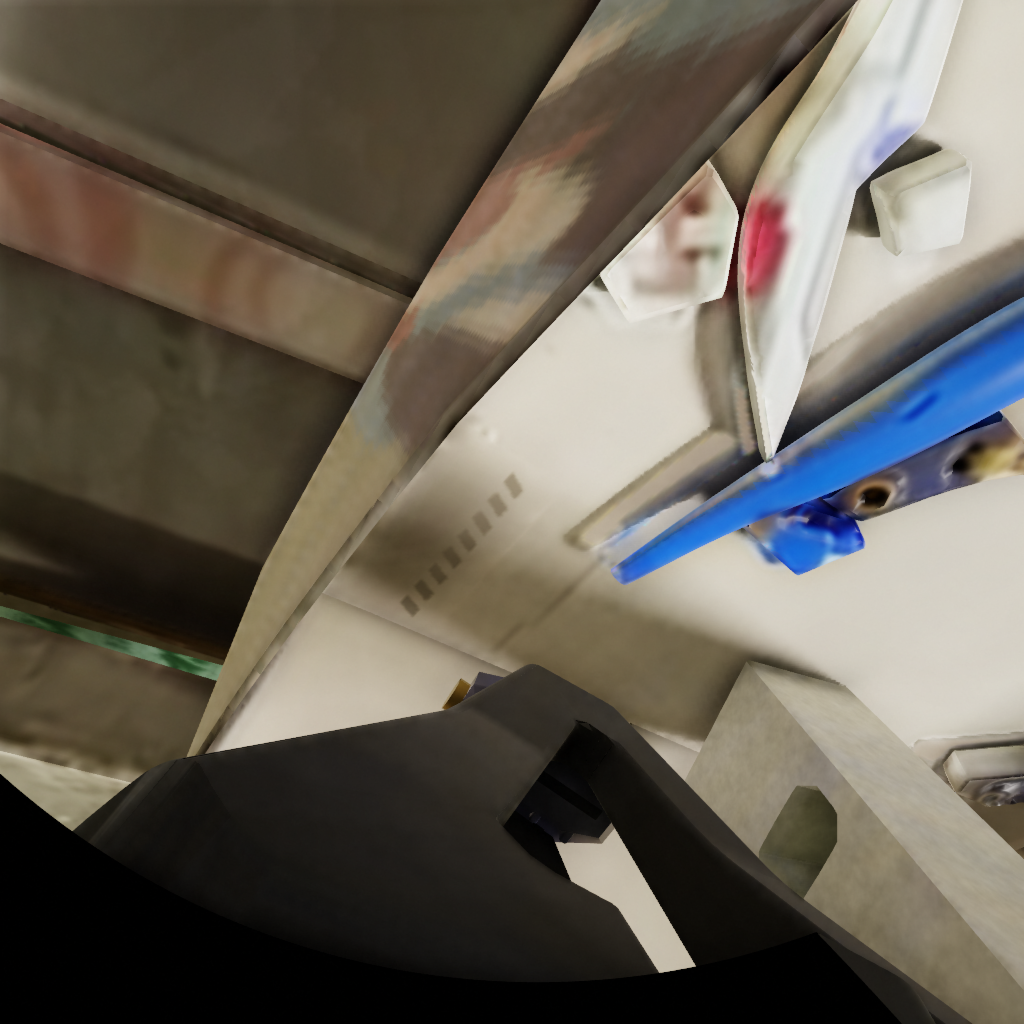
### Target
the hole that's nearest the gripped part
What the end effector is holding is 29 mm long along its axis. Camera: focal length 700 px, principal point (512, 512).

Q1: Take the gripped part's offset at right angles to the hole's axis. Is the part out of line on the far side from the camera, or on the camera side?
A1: On the camera side, 5 mm.

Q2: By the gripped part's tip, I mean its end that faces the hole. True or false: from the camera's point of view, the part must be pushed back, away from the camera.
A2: True

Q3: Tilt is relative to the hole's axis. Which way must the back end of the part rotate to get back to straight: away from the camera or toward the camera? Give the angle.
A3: Toward the camera, 7°

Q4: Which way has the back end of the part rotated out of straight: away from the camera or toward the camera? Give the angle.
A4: Away from the camera, 7°

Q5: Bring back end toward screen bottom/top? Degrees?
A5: Toward screen bottom, 21°

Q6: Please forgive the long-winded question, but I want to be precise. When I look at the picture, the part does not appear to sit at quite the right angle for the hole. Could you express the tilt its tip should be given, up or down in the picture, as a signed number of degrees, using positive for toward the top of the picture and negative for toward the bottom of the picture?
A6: +21°

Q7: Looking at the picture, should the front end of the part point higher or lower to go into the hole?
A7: higher
